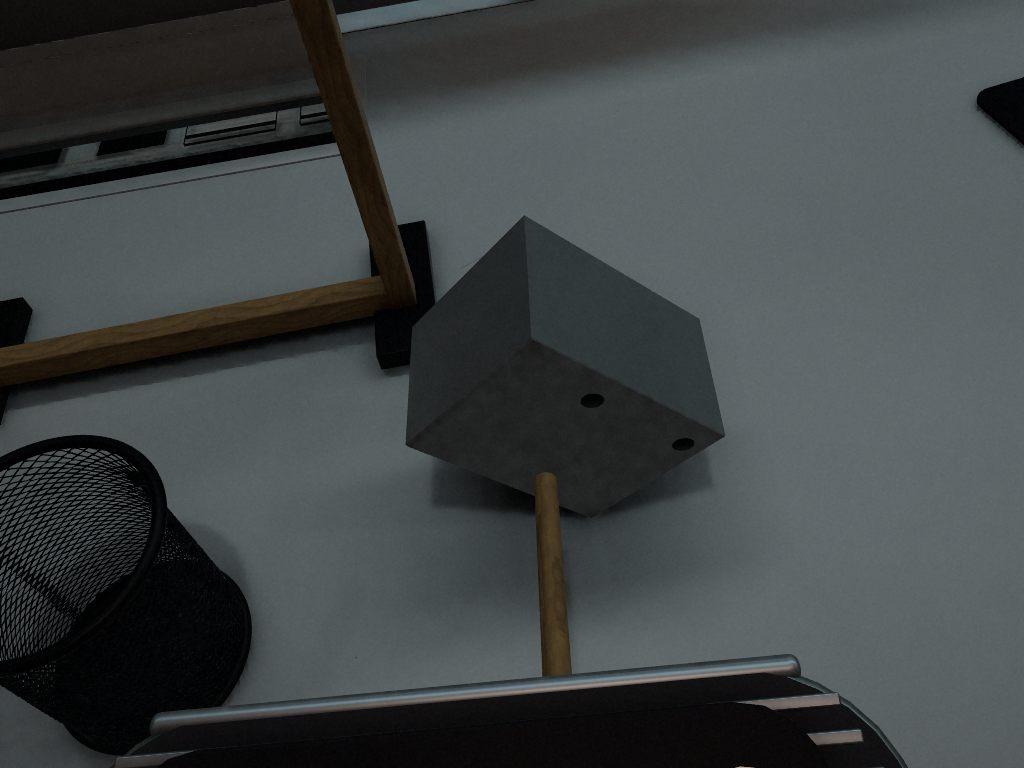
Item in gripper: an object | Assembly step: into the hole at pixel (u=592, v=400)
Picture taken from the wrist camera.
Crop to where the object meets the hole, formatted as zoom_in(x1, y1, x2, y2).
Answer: zoom_in(400, 370, 610, 580)
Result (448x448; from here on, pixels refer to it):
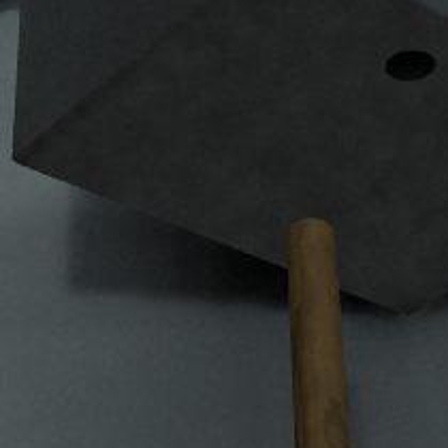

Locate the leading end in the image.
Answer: [310, 232]

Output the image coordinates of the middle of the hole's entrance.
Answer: [410, 65]

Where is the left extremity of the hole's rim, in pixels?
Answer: [385, 67]

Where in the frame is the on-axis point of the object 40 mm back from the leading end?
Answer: [320, 405]

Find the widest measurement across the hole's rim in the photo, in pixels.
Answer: 51 px

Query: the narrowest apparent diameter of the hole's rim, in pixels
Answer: 30 px

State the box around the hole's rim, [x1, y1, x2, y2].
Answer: [385, 50, 435, 81]

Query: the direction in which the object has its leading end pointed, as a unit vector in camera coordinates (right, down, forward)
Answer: [-0.01, -0.54, 0.84]

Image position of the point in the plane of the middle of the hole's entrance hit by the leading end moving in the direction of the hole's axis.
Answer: [301, 85]

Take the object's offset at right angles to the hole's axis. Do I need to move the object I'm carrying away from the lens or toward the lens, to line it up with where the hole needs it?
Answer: I need to move it toward the lens.

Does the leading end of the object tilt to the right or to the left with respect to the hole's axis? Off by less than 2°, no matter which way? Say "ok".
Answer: ok

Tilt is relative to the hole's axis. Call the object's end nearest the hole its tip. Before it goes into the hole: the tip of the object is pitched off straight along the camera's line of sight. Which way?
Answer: Away from the lens

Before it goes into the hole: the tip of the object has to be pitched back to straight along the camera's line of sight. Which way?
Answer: Toward the lens
